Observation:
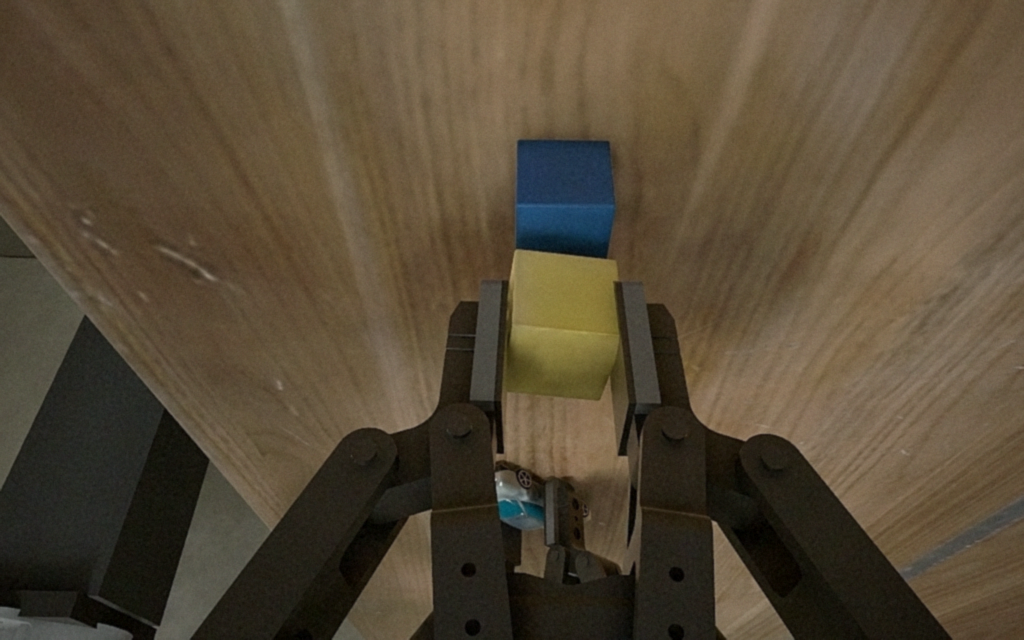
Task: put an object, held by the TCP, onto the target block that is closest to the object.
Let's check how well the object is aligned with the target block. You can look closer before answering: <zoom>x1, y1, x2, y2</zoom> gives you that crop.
<zoom>390, 140, 690, 440</zoom>
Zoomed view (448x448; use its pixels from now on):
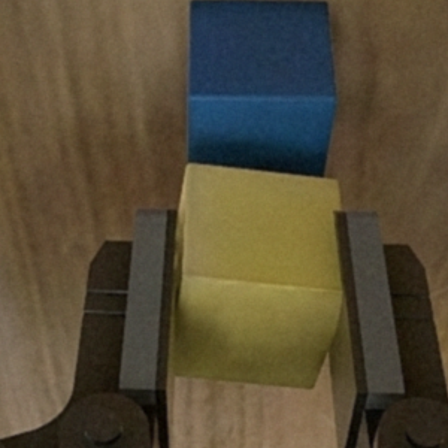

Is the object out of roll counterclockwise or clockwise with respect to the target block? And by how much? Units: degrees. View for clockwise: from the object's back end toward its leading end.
7° clockwise

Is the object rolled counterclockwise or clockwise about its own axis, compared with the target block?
Clockwise

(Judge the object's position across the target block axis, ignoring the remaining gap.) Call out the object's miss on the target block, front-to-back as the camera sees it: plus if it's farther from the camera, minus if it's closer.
+6.8 mm

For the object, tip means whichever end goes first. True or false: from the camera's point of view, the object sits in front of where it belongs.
False

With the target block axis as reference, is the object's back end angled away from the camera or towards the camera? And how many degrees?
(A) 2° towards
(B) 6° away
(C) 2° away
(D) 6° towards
D

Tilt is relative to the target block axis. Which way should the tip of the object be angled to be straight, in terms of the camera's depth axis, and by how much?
Toward the camera, 6°

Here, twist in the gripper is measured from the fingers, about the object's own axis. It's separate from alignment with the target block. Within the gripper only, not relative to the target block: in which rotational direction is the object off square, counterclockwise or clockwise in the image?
Clockwise

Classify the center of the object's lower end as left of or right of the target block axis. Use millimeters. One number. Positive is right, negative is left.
-1.8

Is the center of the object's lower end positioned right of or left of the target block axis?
Left

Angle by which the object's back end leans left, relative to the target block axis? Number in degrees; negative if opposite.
0

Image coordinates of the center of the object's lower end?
(250, 222)

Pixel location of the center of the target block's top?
(258, 148)

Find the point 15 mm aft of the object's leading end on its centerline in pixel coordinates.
(251, 287)

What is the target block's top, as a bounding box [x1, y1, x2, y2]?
[186, 96, 339, 195]

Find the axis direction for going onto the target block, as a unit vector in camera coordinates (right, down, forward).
[0.02, -0.82, 0.58]

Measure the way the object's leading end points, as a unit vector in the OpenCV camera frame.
[0.03, -0.75, 0.66]

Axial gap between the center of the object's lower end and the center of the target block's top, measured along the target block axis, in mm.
11.2 mm

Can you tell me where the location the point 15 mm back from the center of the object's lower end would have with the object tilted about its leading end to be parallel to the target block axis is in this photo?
(251, 292)

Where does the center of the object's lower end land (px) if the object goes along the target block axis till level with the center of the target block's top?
(249, 174)
